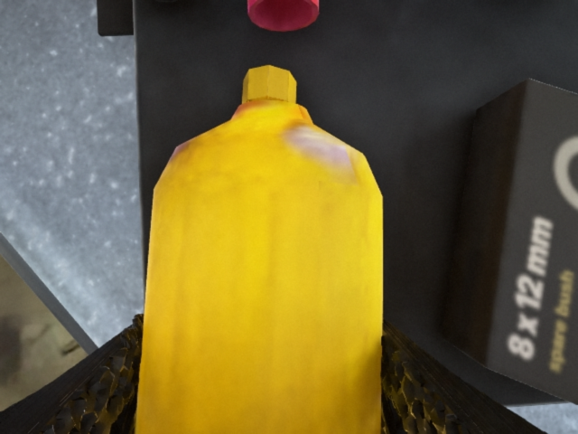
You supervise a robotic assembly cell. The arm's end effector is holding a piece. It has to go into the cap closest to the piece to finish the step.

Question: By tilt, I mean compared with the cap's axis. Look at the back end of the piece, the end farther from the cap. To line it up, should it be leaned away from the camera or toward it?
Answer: Away
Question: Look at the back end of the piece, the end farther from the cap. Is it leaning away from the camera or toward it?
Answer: Toward it
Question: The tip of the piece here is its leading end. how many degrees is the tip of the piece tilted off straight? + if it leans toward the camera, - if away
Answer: -11.7°
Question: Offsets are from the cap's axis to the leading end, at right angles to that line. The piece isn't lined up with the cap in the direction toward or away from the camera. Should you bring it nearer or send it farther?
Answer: Nearer
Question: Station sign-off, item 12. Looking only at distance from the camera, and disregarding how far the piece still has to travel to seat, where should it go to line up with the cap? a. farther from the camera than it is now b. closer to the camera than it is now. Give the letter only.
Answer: b
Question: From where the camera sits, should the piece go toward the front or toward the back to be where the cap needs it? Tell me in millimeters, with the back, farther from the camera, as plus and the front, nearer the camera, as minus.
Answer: -2.6 mm
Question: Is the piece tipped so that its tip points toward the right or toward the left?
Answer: Its tip points toward the right.
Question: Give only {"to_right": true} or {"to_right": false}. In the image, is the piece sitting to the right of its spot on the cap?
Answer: {"to_right": false}
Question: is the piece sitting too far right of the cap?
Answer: no
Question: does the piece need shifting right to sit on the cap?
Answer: yes
